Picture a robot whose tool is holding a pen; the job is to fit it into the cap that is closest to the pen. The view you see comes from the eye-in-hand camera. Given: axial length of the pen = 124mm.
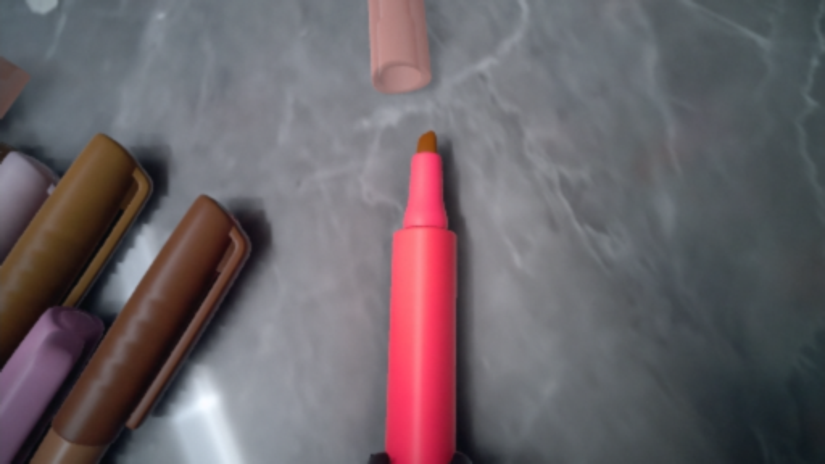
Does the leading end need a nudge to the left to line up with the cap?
yes
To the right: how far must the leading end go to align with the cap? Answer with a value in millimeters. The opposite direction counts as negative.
-6.4
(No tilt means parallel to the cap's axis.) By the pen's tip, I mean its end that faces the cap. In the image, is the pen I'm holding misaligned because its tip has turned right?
Yes
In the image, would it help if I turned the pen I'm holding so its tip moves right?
No
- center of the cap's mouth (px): [400, 78]
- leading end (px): [429, 130]
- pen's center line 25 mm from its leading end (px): [427, 227]
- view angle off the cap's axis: 58°
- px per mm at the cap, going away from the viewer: 2.2
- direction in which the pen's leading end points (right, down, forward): [0.03, -0.98, 0.19]
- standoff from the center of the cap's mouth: 14.9 mm
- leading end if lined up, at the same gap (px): [403, 132]
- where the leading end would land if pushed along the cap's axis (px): [424, 77]
